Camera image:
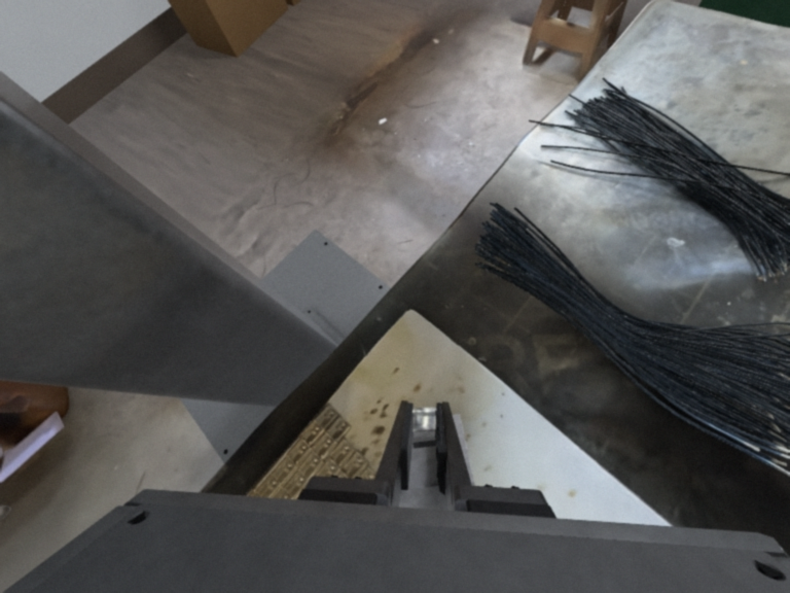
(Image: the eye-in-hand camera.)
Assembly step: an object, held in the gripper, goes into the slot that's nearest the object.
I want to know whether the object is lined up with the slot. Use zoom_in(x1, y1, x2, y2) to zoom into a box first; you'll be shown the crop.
zoom_in(360, 370, 470, 480)
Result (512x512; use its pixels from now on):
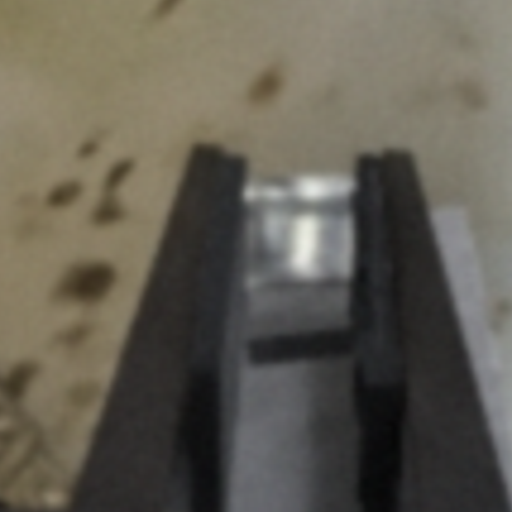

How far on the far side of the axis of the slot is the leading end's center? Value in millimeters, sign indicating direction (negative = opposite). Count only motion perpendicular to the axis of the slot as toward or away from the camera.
0.1

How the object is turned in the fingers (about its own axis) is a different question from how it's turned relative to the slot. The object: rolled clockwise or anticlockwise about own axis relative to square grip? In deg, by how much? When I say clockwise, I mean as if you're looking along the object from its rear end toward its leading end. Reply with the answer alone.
8° anticlockwise

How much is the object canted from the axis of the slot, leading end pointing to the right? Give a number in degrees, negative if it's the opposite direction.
-10

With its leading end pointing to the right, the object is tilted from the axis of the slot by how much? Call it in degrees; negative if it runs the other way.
-10

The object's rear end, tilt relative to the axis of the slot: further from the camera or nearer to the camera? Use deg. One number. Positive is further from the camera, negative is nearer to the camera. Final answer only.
-2

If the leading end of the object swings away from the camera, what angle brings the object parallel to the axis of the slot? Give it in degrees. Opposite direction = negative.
-2

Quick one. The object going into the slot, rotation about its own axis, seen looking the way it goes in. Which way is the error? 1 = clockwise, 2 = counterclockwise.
2

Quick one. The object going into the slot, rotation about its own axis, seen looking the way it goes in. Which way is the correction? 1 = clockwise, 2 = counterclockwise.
1
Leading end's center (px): (302, 282)
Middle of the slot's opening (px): (314, 344)
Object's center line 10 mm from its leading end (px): (301, 205)
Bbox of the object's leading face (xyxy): [236, 271, 369, 294]
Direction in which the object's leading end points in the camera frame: [0.01, 1.00, 0.09]
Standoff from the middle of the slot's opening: 8.0 mm
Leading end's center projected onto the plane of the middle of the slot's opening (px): (314, 344)
